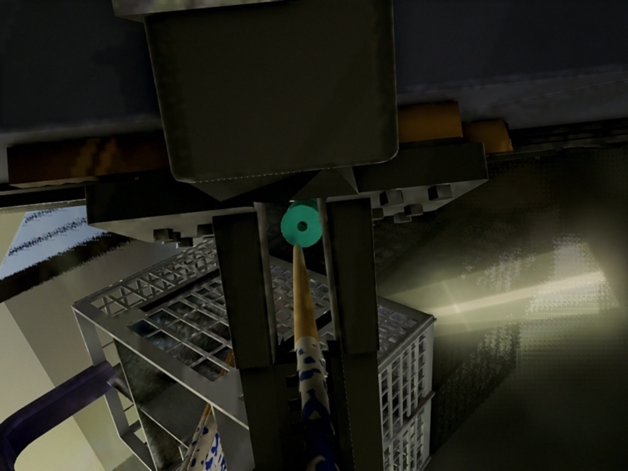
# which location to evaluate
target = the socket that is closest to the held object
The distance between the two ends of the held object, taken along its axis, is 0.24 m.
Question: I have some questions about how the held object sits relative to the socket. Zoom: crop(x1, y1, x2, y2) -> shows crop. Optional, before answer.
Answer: crop(250, 210, 350, 310)
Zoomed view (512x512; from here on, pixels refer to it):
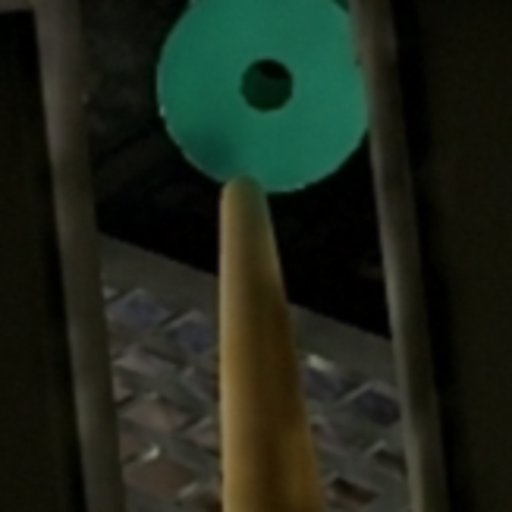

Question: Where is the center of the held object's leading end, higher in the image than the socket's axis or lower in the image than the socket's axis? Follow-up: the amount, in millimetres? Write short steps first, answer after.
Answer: Leading end at (243, 195), socket at (266, 85)
Gap along the axis ≈ 14.3 mm
Pushed straight in, it lands at (252, 169)
Its miss has a component of 84.4 px down in the image
Scale that way ≈ 8.77 px/mm
Offset = 84.4 / 8.77 = 9.6 mm
Answer: 9.6 mm lower

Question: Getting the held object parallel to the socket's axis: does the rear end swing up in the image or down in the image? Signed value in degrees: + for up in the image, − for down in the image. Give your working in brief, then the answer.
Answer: Leading end at (243, 195)
50 mm back along its center line: (253, 302)
If it were straight, that would be at (202, 308)
The difference has a component of 6.3 px up in the image
At about 10.86 px/mm, that's 6.3 / 10.86 = 0.6 mm
Its rear end leans asin(0.6 / 50) = 1° that way, so its leading end points down in the image
Answer: -1

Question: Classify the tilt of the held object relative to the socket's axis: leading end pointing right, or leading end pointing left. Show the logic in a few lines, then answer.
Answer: Leading end at (243, 195)
50 mm back along its center line: (253, 302)
If it were straight, that would be at (202, 308)
The difference has a component of 50.2 px right
At about 11.14 px/mm, that's 50.2 / 11.14 = 4.5 mm
Its rear end leans asin(4.5 / 50) = 5° that way, so its leading end points left
Answer: Left
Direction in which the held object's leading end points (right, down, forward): [-0.05, -0.17, 0.98]
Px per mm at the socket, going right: 8.9
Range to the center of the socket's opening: 30.8 cm
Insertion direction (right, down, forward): [0.04, -0.18, 0.98]
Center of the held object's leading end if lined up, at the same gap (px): (258, 107)
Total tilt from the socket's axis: 5 deg
